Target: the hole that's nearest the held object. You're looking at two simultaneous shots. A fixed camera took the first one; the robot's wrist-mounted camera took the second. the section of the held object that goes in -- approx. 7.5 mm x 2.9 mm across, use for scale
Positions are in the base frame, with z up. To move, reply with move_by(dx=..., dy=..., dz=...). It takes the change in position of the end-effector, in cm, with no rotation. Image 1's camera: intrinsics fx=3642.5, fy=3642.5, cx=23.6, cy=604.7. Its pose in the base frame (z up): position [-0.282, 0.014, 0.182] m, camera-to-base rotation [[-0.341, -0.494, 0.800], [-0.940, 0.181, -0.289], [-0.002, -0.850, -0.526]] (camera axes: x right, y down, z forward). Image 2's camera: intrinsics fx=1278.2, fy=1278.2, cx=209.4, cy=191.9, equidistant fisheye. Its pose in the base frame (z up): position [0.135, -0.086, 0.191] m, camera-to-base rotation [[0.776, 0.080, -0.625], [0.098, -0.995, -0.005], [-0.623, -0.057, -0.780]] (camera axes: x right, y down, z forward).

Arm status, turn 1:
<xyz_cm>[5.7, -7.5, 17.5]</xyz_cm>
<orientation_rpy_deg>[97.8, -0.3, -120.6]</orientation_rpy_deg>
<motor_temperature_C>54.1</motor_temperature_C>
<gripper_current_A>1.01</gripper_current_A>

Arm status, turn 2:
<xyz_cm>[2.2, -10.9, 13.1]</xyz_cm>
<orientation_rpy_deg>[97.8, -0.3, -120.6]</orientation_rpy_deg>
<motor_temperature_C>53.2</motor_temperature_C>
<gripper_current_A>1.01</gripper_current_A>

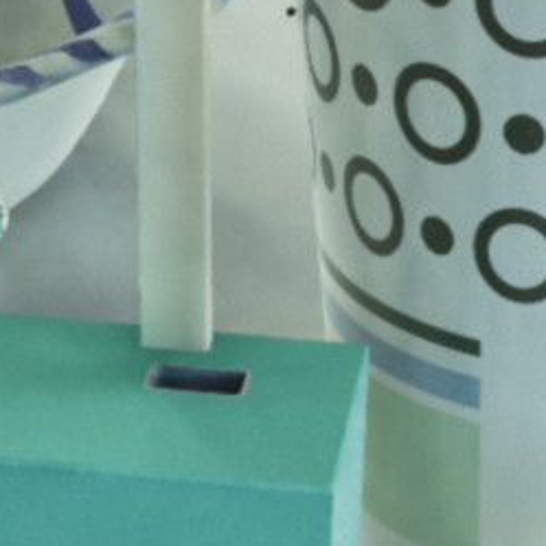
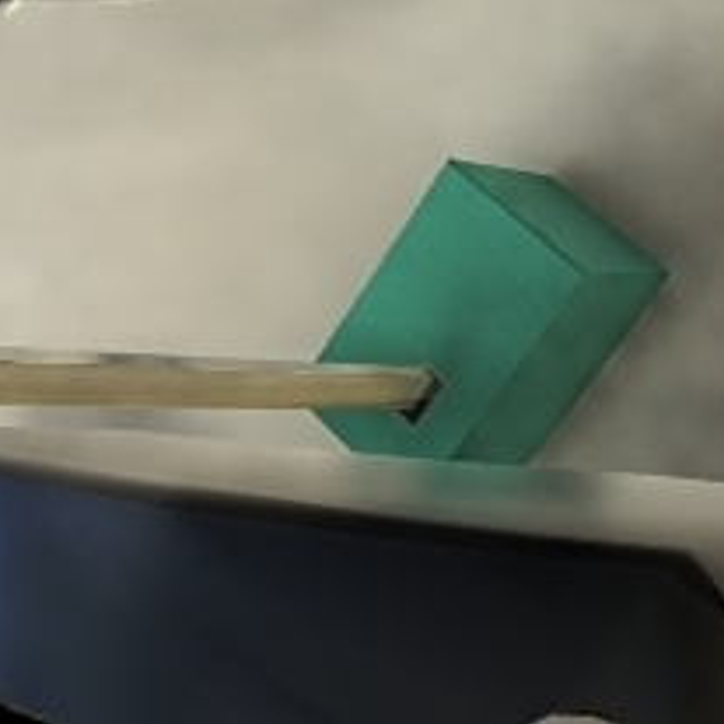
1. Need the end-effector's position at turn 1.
[5.7, -7.5, 17.5]
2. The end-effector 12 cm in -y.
move_by(dx=0.0, dy=-12.0, dz=0.0)
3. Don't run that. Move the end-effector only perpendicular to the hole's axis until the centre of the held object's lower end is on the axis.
move_by(dx=-0.2, dy=-0.2, dz=0.0)
